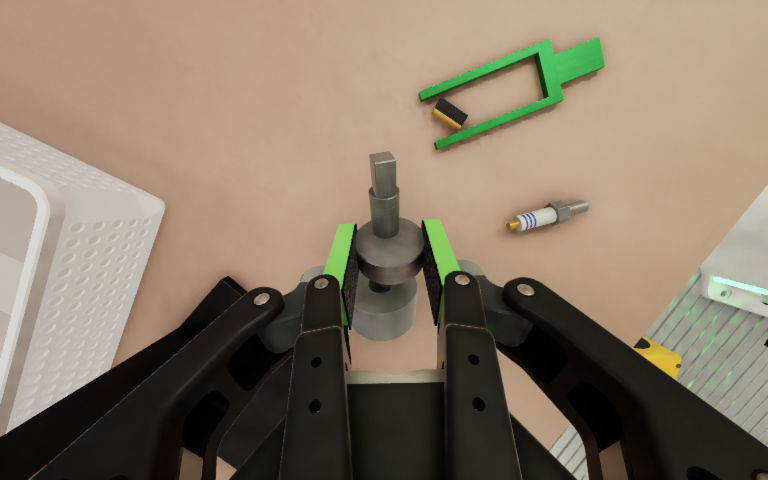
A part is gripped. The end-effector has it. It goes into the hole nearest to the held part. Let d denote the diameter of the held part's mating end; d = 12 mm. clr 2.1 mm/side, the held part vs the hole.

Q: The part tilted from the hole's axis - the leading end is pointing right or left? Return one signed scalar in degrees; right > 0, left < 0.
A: 1
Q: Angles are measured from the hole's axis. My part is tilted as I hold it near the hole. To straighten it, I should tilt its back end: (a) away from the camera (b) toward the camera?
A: a
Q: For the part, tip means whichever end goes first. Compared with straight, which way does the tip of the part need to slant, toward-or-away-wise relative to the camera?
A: Toward the camera
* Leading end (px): [388, 280]
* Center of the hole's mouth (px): [380, 283]
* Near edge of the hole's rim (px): [380, 293]
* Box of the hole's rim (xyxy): [368, 275, 393, 293]
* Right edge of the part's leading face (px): [397, 280]
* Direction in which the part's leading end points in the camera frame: [0.04, 0.72, 0.70]
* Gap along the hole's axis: 3 mm
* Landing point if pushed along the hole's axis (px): [388, 283]
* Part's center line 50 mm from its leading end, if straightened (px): [386, 212]
